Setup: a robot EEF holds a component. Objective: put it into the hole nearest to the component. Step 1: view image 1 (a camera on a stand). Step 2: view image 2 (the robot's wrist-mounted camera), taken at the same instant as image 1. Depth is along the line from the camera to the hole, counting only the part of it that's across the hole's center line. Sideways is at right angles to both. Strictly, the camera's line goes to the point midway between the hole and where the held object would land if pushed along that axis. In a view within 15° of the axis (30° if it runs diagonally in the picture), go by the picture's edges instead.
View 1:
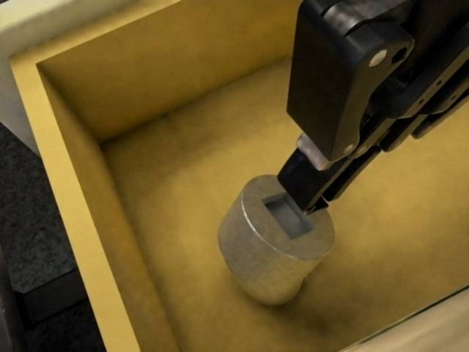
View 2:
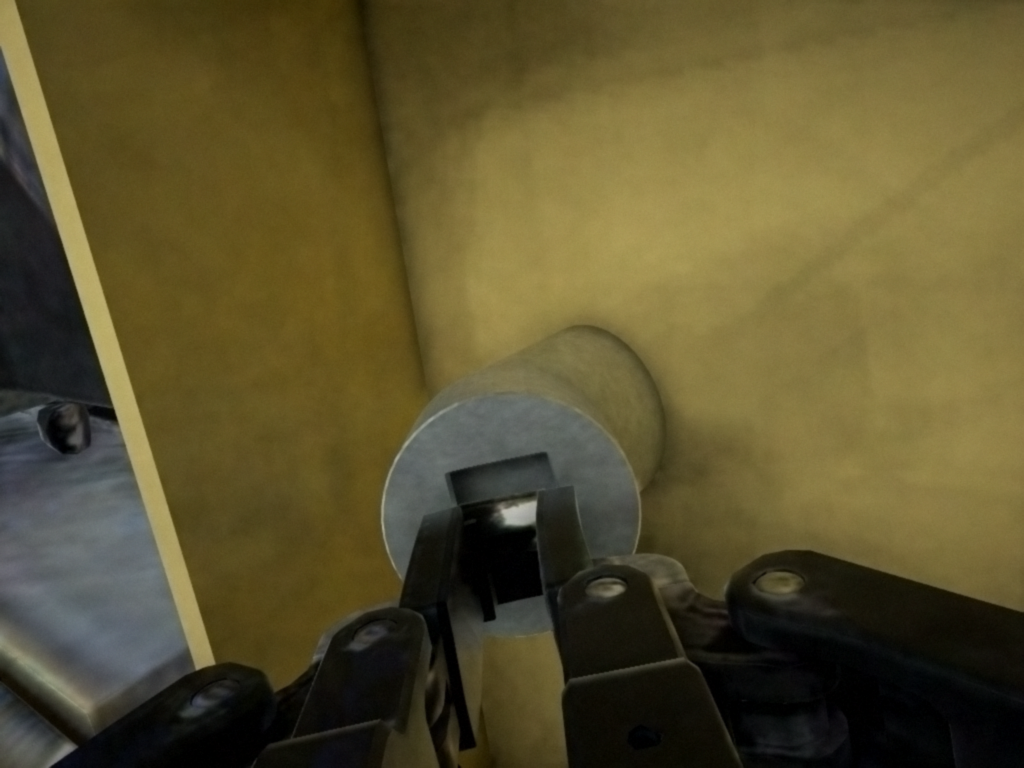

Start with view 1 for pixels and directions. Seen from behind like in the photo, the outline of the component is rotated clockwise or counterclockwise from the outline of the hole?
clockwise
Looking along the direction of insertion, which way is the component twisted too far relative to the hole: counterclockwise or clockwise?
clockwise
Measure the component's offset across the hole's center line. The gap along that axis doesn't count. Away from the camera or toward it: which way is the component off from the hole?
away
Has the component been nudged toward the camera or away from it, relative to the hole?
Away from it
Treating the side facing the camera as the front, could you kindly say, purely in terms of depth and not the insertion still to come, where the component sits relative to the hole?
Behind it
